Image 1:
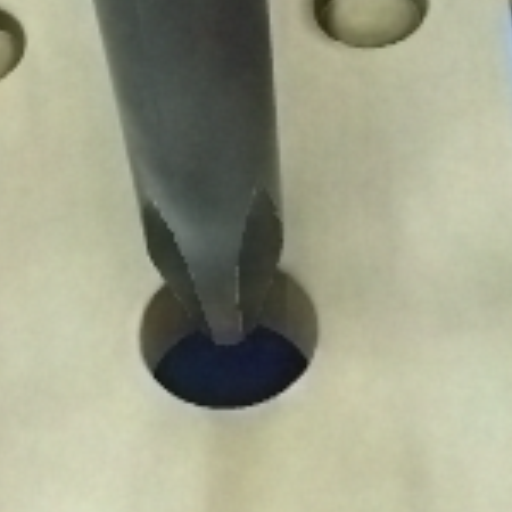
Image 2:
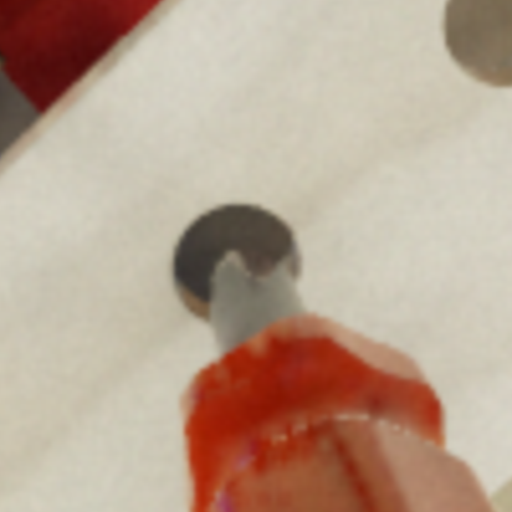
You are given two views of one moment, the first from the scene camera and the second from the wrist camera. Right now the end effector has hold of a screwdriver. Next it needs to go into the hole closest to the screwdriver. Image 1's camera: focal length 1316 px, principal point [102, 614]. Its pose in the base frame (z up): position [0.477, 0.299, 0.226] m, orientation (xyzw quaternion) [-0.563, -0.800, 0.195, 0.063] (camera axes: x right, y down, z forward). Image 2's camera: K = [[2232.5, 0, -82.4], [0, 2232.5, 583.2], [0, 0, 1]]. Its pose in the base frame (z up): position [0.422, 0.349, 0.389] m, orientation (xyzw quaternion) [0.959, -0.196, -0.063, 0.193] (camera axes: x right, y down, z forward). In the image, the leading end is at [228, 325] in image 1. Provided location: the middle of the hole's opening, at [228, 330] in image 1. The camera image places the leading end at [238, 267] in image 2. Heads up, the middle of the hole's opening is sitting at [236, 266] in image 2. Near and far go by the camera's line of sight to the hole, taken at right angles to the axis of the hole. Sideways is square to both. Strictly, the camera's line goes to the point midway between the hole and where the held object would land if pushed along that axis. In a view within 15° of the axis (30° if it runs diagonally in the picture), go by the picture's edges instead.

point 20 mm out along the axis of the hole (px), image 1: [219, 163]
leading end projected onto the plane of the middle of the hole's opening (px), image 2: [237, 264]
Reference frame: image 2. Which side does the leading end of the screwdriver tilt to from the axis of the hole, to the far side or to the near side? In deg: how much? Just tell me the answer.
3.1° to the near side
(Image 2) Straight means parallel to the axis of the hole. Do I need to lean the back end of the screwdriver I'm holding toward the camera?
Yes.
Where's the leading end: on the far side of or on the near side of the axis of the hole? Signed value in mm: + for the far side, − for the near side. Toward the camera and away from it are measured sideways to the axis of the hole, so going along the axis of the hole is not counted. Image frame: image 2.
0
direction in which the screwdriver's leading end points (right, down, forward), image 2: [0.01, -0.44, 0.90]
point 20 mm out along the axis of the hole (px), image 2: [252, 315]
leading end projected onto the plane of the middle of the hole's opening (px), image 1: [229, 333]
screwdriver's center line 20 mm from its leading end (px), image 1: [203, 155]
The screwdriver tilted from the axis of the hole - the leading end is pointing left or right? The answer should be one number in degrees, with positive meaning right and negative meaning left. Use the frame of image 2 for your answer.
-0.9
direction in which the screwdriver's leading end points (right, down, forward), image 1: [0.17, 0.39, 0.91]
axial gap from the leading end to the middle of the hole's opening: 1 mm
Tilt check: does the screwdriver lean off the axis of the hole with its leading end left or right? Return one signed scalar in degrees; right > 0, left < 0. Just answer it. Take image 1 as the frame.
3.2
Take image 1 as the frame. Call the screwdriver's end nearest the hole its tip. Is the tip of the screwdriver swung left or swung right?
It's swung right.
